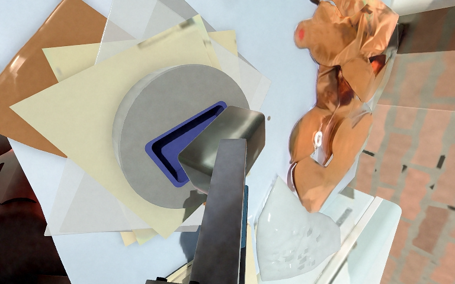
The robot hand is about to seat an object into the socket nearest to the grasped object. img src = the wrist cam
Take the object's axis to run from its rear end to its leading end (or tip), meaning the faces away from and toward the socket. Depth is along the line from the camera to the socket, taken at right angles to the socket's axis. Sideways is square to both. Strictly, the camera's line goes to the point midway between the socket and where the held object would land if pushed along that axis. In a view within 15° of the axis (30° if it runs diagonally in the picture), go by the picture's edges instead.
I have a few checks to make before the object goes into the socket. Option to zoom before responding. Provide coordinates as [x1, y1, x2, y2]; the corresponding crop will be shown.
[120, 50, 300, 230]
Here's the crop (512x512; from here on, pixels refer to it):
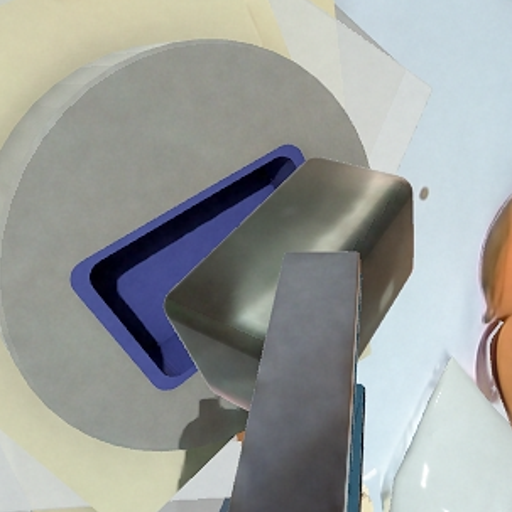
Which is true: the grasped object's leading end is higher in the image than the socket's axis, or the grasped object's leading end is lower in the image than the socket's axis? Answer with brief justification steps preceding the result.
Leading end at (257, 263), socket at (229, 261)
Gap along the axis ≈ 15.5 mm
Pushed straight in, it lands at (233, 252)
Its miss has a component of 10.3 px up in the image
Scale that way ≈ 2.82 px/mm
Offset = 10.3 / 2.82 = 3.7 mm
Answer: Higher
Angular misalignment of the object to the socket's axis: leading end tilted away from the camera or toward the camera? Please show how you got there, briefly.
If it were straight, the object would be seen about 37° from end-on
It's seen about 59° from end-on
Its rear end leans 59 - 37 = 22° away from the camera, so its leading end points toward the camera
Answer: Toward
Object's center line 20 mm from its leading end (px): (308, 282)
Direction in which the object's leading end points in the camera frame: [-0.85, -0.30, 0.44]
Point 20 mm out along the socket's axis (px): (260, 277)
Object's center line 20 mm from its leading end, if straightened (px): (293, 280)
